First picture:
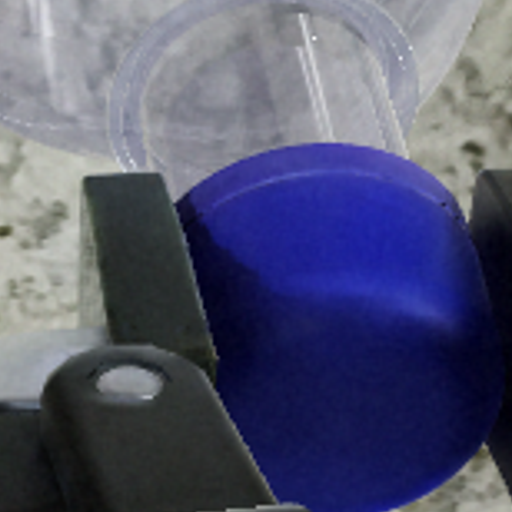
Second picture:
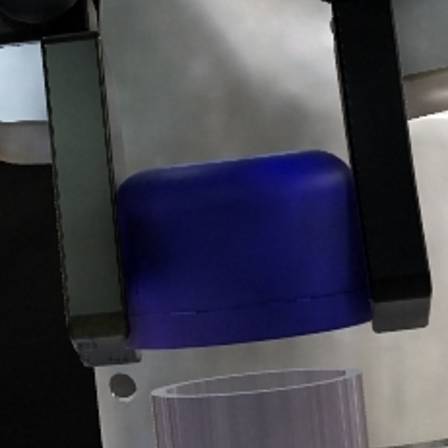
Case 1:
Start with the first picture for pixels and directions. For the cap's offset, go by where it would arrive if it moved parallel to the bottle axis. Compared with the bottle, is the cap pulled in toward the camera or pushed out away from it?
Pulled in
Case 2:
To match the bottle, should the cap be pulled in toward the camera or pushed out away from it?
Pushed out
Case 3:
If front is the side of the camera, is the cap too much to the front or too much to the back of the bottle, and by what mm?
Too much to the front, 1.9 mm.
